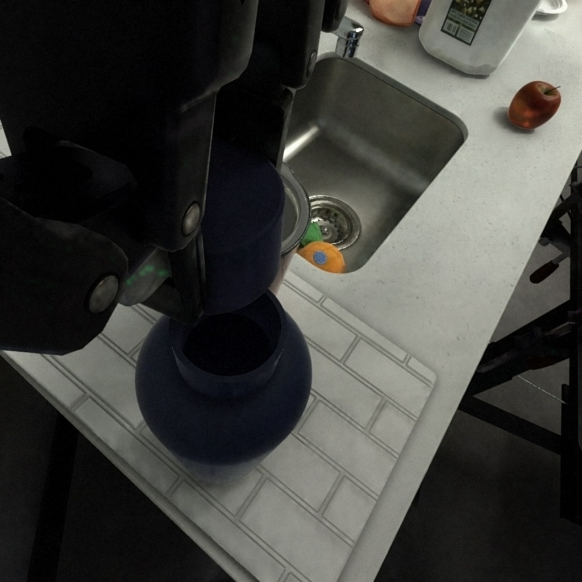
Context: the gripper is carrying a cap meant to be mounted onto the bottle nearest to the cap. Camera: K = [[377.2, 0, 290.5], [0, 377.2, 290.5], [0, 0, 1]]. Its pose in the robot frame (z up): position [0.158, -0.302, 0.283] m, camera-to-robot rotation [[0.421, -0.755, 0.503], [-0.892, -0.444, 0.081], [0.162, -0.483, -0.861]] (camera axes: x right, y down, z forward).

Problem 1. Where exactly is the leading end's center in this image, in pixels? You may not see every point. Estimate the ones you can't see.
[212, 255]

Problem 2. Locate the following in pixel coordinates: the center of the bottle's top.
[229, 324]

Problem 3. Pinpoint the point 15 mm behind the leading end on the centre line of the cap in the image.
[206, 222]

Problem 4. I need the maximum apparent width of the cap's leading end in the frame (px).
140 px

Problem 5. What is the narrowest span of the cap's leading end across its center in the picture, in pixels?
109 px

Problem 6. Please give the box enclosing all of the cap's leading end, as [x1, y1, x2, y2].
[141, 206, 280, 316]

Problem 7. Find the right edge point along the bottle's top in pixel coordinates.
[287, 324]

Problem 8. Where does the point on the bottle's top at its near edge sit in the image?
[230, 383]

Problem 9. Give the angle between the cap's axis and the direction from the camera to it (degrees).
38°

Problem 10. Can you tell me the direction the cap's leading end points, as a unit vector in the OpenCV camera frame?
[-0.07, 0.53, 0.85]

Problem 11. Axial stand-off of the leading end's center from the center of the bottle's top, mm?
9.8 mm

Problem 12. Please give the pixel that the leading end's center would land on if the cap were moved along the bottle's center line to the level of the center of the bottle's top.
[212, 272]

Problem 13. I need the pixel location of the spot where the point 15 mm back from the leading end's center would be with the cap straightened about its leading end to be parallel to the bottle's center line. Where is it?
[211, 225]

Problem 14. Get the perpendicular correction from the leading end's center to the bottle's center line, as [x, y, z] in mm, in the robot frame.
[-13.8, -14.3, 0.0]

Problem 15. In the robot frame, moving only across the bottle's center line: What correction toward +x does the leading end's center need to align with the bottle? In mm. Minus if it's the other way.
-13.8

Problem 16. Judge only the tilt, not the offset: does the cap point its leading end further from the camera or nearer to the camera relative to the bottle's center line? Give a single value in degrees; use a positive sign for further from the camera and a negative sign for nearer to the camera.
-3

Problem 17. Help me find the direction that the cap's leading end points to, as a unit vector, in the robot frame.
[0.00, -0.10, -0.99]

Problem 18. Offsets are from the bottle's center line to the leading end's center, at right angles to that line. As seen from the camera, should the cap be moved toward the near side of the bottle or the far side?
near

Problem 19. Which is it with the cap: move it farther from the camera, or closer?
Move it closer to the camera, 19.1 mm.
